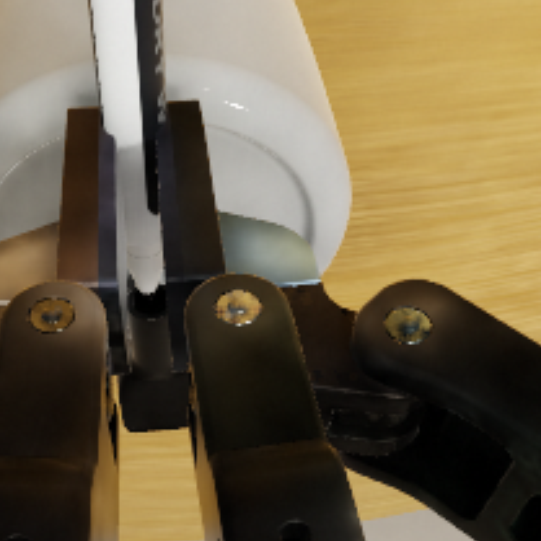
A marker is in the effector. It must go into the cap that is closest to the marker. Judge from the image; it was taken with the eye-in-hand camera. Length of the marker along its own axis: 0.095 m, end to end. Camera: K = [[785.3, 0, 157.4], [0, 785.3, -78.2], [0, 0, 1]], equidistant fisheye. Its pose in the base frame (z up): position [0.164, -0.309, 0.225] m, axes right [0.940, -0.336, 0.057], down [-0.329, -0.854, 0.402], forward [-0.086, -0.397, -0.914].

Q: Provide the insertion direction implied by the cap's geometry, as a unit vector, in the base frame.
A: [-0.29, -0.96, 0.01]
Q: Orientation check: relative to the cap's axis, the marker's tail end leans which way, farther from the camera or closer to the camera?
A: Closer
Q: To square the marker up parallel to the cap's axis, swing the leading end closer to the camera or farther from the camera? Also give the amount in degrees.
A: Closer, 2.5°
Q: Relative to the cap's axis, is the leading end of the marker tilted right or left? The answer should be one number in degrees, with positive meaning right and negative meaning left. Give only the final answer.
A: -0.5
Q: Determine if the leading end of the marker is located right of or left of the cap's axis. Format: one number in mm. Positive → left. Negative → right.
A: 0.4
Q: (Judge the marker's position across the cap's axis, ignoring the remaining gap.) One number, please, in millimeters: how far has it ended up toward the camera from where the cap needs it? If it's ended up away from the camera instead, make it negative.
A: +1.9 mm
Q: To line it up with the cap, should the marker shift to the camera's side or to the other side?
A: the other side
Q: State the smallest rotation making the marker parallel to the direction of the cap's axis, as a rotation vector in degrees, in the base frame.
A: [-2, 1, 1]
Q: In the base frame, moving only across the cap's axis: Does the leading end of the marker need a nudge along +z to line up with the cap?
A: No
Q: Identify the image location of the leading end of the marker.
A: [148, 298]
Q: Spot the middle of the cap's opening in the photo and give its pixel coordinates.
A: [150, 300]
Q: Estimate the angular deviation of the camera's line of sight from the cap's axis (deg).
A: 39.1°
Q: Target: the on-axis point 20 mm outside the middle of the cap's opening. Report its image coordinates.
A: [144, 230]
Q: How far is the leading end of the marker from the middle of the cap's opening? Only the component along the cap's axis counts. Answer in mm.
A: 2.8 mm
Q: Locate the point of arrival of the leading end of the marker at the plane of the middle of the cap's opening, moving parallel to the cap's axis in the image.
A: [149, 307]
